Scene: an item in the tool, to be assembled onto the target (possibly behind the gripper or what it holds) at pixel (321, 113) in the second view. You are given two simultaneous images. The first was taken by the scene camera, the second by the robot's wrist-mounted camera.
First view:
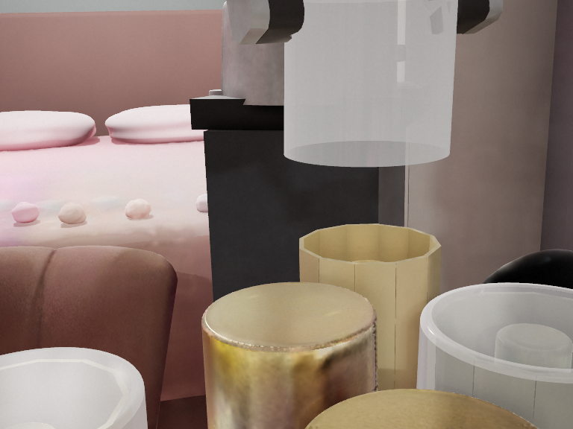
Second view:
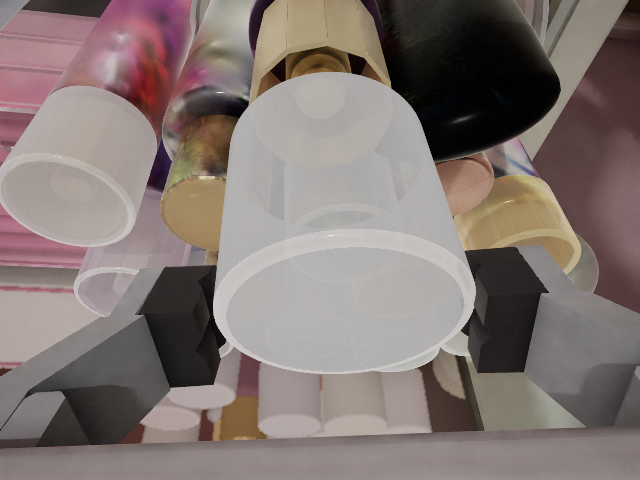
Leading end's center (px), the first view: (365, 153)
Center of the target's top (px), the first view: (368, 241)
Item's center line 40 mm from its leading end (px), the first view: (367, 13)
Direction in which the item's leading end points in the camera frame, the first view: [0.02, 0.97, 0.25]
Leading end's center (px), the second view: (327, 162)
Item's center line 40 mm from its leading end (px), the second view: (339, 295)
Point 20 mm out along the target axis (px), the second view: (324, 155)
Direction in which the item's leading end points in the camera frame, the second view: [-0.04, -0.76, 0.65]
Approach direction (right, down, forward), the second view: [-0.03, -0.75, 0.66]
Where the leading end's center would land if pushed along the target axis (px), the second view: (323, 103)
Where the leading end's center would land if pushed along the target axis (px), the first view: (365, 238)
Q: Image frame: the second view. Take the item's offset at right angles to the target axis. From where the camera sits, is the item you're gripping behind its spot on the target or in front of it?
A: In front
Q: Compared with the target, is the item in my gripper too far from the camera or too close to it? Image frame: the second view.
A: It's too close to the camera.
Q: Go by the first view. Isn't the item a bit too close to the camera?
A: No
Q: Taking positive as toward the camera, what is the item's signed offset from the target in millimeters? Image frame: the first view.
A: -3 mm
